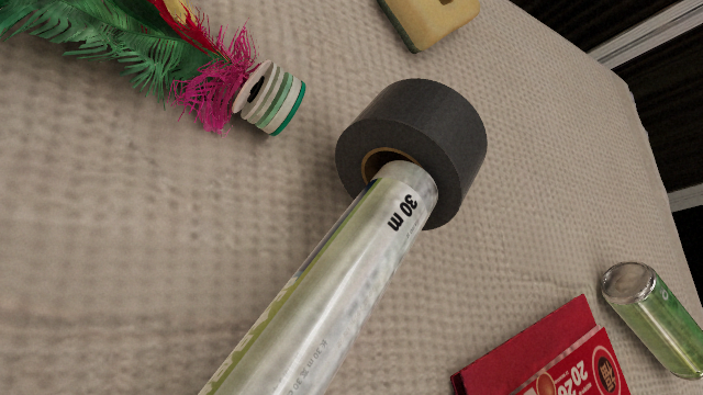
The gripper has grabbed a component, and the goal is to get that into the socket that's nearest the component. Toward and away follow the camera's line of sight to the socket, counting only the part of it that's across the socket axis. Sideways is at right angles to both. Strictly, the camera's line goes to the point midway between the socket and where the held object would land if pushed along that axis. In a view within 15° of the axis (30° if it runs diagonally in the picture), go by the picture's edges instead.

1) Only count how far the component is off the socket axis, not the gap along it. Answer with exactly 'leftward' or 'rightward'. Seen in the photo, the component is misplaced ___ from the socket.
rightward
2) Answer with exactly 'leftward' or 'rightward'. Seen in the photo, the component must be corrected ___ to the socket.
leftward
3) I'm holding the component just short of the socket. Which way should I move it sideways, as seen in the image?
Left.
